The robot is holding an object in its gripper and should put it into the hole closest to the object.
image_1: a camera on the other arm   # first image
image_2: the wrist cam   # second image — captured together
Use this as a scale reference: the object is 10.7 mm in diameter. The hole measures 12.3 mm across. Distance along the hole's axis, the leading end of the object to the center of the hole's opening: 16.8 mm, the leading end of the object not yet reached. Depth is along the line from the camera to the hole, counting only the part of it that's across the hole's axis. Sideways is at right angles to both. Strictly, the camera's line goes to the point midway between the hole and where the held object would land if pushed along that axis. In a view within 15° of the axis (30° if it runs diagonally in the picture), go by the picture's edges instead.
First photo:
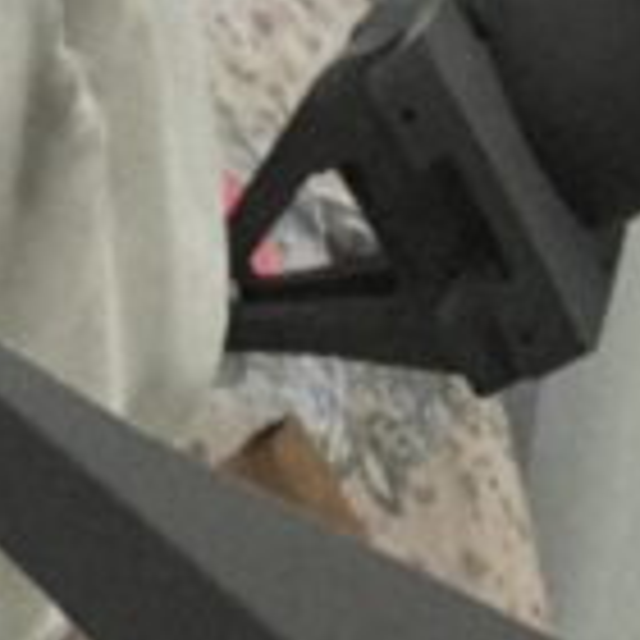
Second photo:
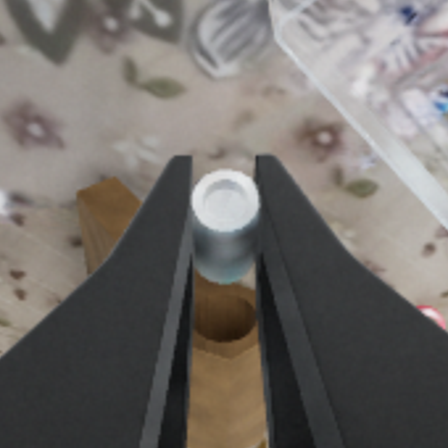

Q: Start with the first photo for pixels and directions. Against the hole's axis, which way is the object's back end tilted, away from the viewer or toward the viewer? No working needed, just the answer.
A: toward
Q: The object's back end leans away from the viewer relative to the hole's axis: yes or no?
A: no
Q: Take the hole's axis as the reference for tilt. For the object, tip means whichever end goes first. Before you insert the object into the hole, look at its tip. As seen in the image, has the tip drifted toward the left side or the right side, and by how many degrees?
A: The left side, 22 degrees
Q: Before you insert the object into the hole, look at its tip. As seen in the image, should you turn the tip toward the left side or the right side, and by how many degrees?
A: The right side, 22 degrees
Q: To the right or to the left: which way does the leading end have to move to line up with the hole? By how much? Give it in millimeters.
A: right, 0.4 mm
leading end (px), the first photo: [226, 380]
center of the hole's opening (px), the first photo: [263, 437]
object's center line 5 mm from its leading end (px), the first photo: [224, 360]
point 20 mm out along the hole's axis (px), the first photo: [221, 367]
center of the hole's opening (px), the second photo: [223, 317]
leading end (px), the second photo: [223, 256]
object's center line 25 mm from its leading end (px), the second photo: [225, 208]
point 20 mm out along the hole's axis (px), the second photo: [225, 245]
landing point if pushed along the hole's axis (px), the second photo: [221, 315]
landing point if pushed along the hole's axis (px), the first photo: [261, 438]
